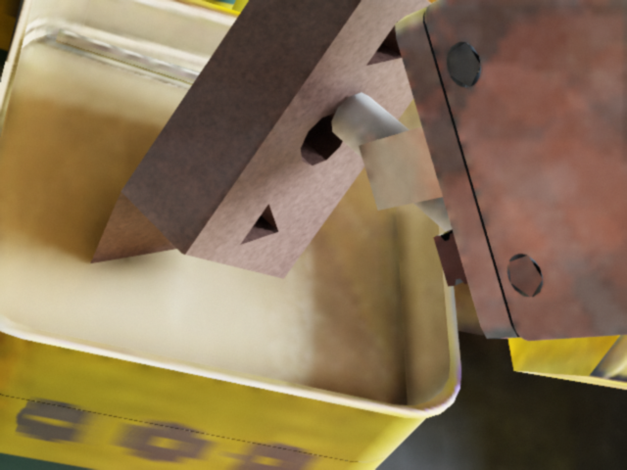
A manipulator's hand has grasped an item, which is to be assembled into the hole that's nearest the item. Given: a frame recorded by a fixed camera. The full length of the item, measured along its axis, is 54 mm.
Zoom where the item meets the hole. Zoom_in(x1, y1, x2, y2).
zoom_in(210, 0, 420, 210)
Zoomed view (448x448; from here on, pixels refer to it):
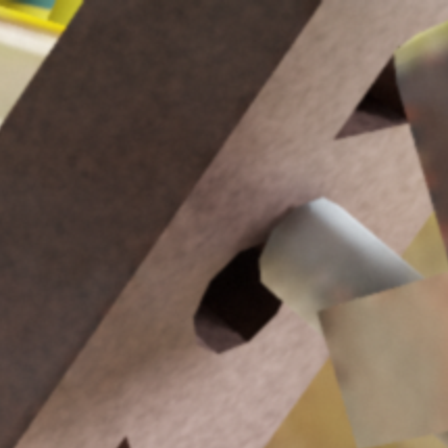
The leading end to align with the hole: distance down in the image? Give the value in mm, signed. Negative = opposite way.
8.7
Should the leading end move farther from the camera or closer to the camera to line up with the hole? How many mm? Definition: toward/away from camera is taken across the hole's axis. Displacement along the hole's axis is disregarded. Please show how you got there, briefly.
Leading end at [300, 244], hole at [244, 297]
Gap along the axis ≈ 0.7 mm
Pushed straight in, it lands at [296, 241]
Its miss has a component of 4.9 px farther from the camera
Scale that way ≈ 4.85 px/mm
Offset = 4.9 / 4.85 = 1.0 mm
Answer: closer, 1.0 mm
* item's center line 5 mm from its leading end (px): [329, 269]
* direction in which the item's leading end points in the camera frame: [-0.62, -0.60, 0.51]
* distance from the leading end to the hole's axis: 8.7 mm
